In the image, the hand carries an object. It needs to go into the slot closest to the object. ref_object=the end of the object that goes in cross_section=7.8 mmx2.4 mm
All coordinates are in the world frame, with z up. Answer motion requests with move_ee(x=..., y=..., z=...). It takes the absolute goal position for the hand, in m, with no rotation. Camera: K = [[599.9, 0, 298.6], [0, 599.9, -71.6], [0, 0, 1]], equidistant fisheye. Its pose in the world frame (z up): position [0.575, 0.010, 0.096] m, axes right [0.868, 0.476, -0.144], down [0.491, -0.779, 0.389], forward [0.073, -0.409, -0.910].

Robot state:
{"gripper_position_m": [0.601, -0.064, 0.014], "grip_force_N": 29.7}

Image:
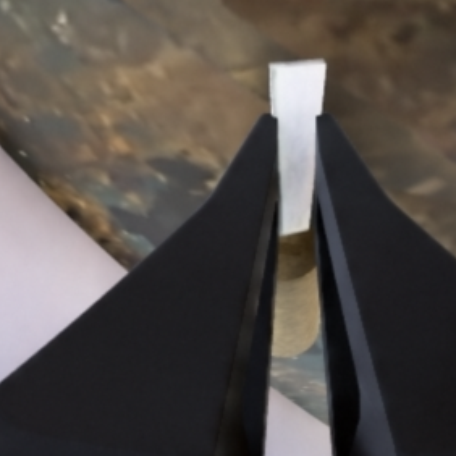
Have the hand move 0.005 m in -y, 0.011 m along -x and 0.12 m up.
move_ee(x=0.590, y=-0.069, z=0.134)
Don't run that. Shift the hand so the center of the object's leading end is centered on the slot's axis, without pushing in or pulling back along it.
move_ee(x=0.599, y=-0.065, z=0.015)
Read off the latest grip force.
29.7 N
